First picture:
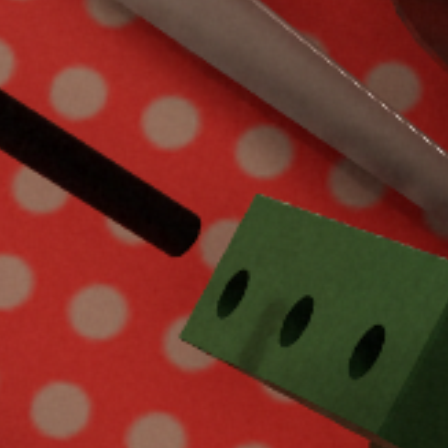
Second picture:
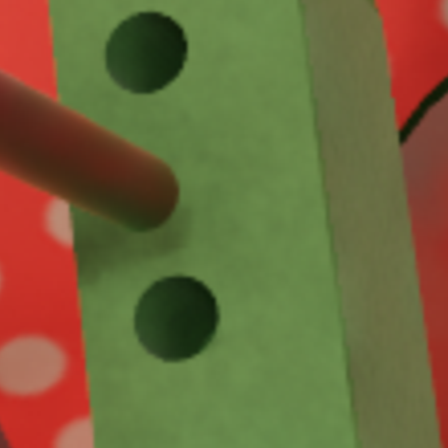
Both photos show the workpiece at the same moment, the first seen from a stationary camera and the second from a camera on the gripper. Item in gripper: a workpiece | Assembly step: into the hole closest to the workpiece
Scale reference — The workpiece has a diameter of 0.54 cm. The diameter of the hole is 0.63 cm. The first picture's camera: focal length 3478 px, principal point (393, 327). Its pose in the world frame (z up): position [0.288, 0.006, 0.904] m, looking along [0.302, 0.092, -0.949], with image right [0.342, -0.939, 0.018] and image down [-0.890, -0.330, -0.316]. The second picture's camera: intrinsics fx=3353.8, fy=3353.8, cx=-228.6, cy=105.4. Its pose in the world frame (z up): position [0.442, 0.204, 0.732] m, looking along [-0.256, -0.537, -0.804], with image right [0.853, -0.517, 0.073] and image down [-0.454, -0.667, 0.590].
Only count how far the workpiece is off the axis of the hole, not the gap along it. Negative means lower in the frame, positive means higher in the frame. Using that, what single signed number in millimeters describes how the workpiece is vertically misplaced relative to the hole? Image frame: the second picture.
+6 mm

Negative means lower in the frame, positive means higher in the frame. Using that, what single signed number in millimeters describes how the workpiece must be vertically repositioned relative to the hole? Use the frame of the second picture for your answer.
-6 mm

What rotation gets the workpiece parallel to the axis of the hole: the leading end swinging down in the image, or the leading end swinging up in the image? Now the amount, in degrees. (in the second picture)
down, 7.6°

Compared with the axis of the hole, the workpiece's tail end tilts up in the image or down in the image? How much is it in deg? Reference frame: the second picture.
down, 7.6°

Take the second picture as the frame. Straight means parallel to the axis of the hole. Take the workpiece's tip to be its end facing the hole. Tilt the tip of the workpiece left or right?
Right

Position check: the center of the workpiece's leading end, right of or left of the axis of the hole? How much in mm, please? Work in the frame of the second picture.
right, 2 mm

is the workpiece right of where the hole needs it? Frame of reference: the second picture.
yes

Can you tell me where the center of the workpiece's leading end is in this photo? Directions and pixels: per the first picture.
(185, 236)

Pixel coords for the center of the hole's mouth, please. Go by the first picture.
(296, 321)

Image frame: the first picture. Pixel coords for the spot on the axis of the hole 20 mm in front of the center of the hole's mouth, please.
(141, 237)

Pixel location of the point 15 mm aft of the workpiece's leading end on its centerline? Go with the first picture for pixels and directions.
(78, 169)

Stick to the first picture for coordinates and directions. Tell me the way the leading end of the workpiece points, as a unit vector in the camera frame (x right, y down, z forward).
[0.72, 0.46, 0.52]

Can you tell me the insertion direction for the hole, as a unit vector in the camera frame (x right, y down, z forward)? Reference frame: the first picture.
[0.80, 0.45, 0.41]

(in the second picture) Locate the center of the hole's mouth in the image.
(176, 318)

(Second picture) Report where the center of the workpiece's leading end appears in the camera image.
(141, 193)

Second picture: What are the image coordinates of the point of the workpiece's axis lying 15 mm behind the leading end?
(83, 164)

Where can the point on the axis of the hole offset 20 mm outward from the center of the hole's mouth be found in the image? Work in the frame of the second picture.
(85, 253)

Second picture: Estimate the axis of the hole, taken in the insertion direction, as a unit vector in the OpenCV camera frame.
[0.41, 0.27, 0.87]

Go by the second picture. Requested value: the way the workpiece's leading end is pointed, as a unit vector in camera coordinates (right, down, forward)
[0.35, 0.15, 0.93]

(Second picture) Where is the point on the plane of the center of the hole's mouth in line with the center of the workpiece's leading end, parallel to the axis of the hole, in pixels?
(200, 240)

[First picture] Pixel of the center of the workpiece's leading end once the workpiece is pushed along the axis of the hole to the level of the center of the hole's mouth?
(289, 294)

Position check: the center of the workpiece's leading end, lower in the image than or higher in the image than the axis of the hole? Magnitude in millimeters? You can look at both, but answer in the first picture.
higher, 2 mm
